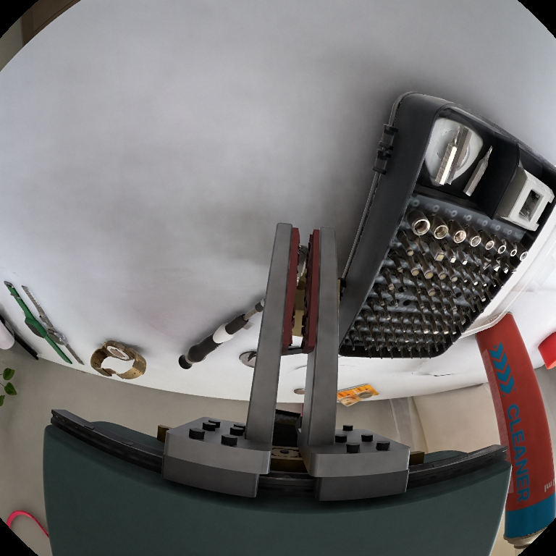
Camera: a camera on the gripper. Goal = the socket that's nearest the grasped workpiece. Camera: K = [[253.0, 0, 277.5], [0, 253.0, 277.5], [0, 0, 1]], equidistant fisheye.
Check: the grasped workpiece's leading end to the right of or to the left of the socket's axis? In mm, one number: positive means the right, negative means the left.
-2.4
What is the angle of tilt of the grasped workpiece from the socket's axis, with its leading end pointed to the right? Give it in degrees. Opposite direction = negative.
3
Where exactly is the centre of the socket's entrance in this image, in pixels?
(300, 285)
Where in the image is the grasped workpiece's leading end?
(295, 283)
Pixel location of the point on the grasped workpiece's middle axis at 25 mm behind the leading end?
(302, 250)
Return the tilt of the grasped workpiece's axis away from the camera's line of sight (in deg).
30 degrees
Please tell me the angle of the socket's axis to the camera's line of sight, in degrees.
30 degrees
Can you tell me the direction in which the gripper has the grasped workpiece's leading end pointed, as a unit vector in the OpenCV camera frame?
[-0.05, 0.50, 0.87]
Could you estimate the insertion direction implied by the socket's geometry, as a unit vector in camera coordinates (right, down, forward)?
[-0.10, 0.49, 0.86]
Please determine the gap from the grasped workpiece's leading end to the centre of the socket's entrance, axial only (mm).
1.3 mm
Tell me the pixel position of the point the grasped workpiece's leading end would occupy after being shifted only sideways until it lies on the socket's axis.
(300, 283)
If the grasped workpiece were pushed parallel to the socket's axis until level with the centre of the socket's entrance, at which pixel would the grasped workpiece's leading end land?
(295, 284)
